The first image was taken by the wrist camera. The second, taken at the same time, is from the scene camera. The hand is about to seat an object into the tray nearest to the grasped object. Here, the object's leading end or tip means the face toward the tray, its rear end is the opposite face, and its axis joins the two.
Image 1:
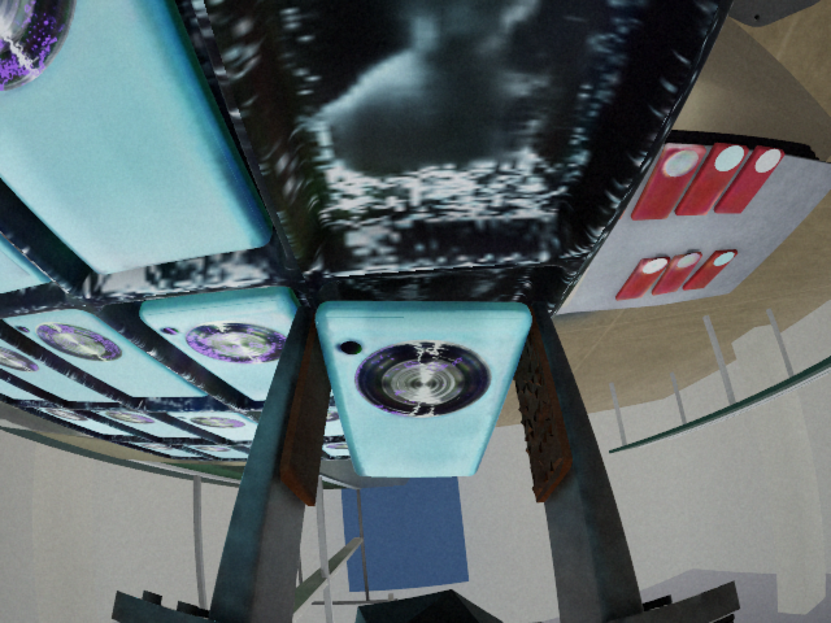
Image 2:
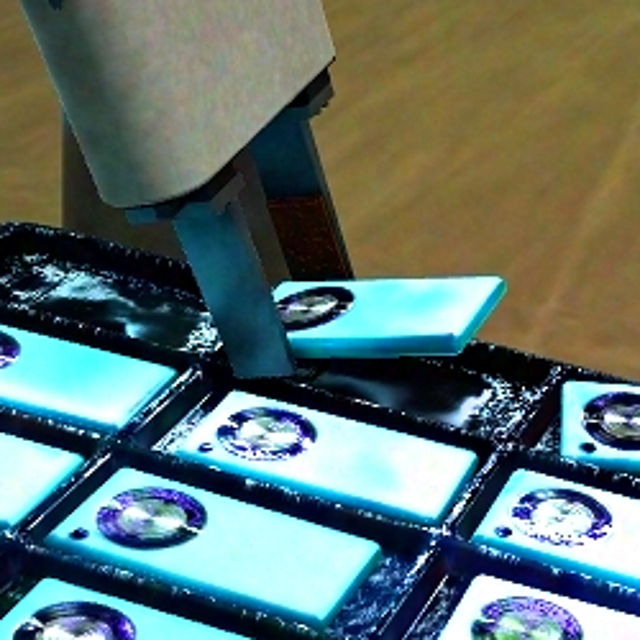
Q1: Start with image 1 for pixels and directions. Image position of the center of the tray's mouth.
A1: (435, 359)

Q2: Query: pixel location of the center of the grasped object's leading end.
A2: (419, 407)

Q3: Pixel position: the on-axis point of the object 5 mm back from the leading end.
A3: (419, 420)

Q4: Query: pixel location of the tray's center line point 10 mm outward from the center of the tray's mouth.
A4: (438, 384)

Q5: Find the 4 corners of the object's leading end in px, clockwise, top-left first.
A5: (315, 298), (531, 300), (475, 464), (355, 464)

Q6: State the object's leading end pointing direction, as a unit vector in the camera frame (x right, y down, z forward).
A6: [-0.01, -0.72, 0.70]

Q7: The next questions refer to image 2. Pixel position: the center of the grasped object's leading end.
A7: (367, 323)

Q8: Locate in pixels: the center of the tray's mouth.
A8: (389, 362)

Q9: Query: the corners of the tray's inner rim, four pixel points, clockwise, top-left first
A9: (213, 359), (286, 292), (557, 364), (503, 439)

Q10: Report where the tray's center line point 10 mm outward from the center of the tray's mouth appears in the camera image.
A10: (391, 341)

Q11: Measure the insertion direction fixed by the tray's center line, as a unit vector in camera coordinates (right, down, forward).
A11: [-0.14, 0.87, 0.47]

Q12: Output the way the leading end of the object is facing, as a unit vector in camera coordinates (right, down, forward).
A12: [0.19, 0.87, 0.46]

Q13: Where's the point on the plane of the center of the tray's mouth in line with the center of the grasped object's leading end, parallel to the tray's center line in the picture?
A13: (364, 366)

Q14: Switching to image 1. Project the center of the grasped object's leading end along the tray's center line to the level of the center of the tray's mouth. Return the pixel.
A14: (413, 354)

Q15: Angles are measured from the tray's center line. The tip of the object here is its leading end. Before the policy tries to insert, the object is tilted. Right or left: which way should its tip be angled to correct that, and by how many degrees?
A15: Left, 3.5 degrees

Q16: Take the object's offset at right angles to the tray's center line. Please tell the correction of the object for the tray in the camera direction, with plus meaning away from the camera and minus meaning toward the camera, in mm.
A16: +8.2 mm

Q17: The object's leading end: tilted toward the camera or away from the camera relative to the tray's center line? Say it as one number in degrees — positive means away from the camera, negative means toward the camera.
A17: 18.2
